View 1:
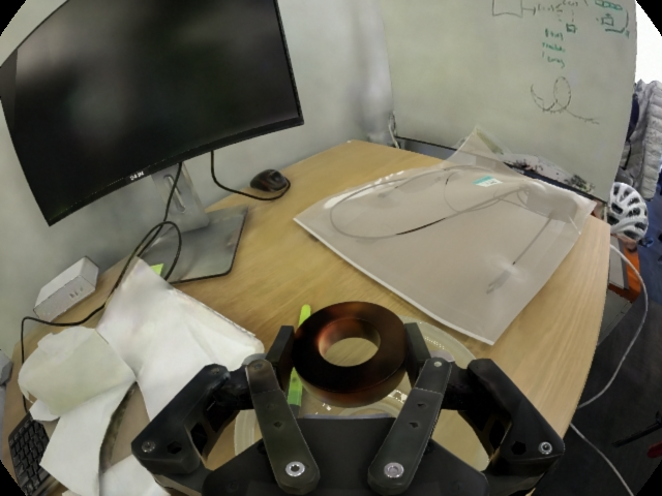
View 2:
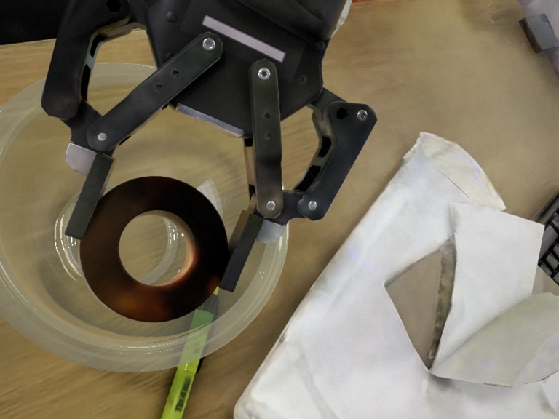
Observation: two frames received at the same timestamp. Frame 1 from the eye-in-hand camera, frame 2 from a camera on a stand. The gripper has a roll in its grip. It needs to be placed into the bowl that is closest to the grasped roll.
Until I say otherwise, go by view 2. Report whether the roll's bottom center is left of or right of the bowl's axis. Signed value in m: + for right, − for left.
-0.0018
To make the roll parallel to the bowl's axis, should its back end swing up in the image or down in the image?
up
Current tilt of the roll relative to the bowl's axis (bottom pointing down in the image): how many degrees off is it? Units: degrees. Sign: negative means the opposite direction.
-9
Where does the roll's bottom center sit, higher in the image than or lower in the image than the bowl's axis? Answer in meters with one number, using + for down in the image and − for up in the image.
+0.0337
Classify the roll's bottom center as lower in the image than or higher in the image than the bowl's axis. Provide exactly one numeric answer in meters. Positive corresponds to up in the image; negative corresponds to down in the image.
-0.0337
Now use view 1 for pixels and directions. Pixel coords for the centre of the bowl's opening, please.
[367, 423]
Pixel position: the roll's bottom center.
[352, 359]
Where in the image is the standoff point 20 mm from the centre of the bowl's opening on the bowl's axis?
[366, 415]
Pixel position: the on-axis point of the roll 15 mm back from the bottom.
[349, 344]
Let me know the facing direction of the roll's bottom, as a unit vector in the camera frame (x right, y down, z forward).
[0.15, 0.85, 0.50]
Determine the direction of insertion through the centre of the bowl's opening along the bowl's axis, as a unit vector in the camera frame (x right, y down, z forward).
[0.16, 0.76, 0.63]
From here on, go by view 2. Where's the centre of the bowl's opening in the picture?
[147, 202]
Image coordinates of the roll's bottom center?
[151, 250]
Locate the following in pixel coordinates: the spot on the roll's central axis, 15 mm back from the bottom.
[157, 248]
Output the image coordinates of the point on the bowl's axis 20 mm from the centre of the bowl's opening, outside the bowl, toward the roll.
[155, 191]
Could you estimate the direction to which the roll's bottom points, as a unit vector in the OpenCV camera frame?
[-0.42, 0.13, 0.90]
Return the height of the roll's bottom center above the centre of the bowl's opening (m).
0.0292 m
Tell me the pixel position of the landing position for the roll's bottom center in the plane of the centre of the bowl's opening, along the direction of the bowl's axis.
[138, 261]
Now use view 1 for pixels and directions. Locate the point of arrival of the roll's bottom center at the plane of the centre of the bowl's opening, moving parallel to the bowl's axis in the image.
[356, 378]
